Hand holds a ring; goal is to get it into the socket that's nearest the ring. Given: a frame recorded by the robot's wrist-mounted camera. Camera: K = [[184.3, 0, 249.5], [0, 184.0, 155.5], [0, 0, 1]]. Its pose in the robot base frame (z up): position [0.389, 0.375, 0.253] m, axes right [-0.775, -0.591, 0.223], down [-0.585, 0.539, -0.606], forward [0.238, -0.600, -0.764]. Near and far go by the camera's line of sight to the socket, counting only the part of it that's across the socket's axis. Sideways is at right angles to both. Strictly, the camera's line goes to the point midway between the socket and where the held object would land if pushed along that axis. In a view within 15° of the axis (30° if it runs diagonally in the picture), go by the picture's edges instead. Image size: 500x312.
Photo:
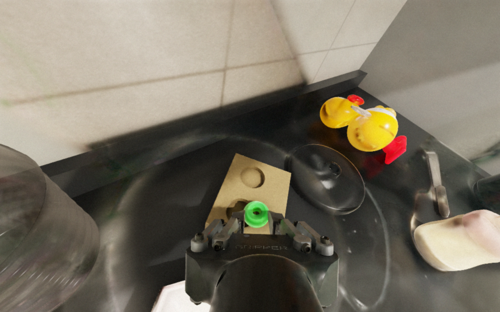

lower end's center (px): (256, 214)
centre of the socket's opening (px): (241, 212)
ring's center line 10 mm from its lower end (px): (256, 211)
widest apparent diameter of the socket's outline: 30 px
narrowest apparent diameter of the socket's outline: 28 px
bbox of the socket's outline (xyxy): [226, 198, 255, 227]
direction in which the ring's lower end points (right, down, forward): [-0.01, 0.65, 0.76]
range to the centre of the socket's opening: 24.7 cm
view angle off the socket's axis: 24°
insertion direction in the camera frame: [-0.22, 0.61, 0.76]
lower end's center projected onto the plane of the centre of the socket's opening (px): (255, 216)
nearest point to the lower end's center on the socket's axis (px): (241, 210)

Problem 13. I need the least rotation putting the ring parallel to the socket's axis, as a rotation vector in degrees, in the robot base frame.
[5, -11, 0]

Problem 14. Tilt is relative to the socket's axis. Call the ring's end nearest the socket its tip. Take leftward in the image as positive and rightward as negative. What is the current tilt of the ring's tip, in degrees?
-12°

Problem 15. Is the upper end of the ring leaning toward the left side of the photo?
Yes

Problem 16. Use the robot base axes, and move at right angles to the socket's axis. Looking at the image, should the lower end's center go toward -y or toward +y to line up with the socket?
+y

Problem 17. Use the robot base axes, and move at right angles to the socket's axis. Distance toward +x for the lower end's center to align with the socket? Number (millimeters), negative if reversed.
16.9

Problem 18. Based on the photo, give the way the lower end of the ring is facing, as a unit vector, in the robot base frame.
[-0.19, -0.09, -0.98]
